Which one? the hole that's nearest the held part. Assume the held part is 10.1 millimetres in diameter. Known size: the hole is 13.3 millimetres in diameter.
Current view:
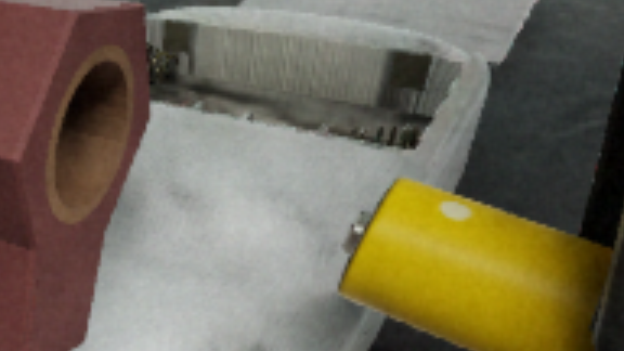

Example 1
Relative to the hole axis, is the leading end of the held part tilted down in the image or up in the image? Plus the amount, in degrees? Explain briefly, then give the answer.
Leading end at (351, 229)
10 mm back along its center line: (491, 283)
If it were straight, that would be at (500, 266)
The difference has a component of 19.1 px down in the image
At about 14.07 px/mm, that's 19.1 / 14.07 = 1.4 mm
Its back end leans asin(1.4 / 10) = 8° that way, so its leading end points up in the image
Final answer: up, 8 degrees

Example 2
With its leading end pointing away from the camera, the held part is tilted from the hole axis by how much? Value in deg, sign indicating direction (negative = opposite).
-4

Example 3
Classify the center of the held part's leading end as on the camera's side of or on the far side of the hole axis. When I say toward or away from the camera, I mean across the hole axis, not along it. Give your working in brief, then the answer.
Leading end at (351, 229), hole at (92, 136)
Gap along the axis ≈ 21.4 mm
Pushed straight in, it lands at (102, 168)
Its miss has a component of 18.2 px away from the camera
Scale that way ≈ 4.53 px/mm
Offset = 18.2 / 4.53 = 4.0 mm
Final answer: far side
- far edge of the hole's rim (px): (121, 144)
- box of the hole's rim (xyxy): [54, 59, 127, 209]
